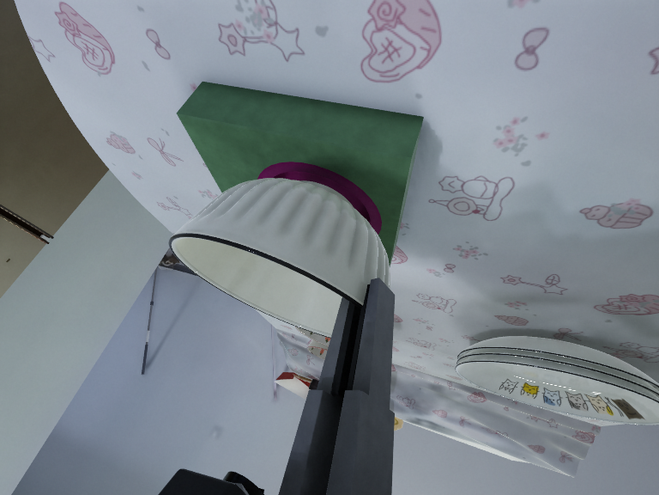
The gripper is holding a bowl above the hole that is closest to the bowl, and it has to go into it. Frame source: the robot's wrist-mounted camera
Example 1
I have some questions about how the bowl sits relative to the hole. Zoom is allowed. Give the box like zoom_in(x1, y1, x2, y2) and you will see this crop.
zoom_in(170, 30, 530, 390)
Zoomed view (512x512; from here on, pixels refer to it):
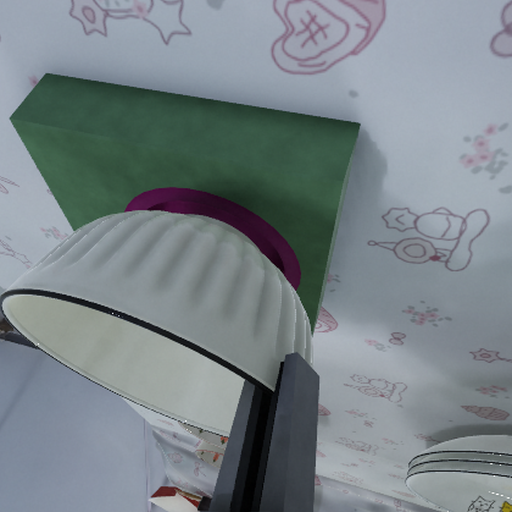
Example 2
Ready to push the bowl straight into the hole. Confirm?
No. Tilt the bowl's rear end 3 degrees closer to the camera, pivoting on its leading end. Move the bowl 1.0 mm left and 32.9 mm farther from the camera. Then push it straight in.
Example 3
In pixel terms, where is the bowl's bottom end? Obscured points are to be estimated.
(214, 251)
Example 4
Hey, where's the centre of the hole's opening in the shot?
(209, 256)
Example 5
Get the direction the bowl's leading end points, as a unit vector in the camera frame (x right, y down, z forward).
[0.36, -0.84, 0.40]
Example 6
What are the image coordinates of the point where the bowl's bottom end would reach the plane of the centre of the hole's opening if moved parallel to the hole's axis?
(227, 222)
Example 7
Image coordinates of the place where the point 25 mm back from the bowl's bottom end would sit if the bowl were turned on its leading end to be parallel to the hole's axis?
(193, 299)
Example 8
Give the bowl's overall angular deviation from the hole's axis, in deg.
3
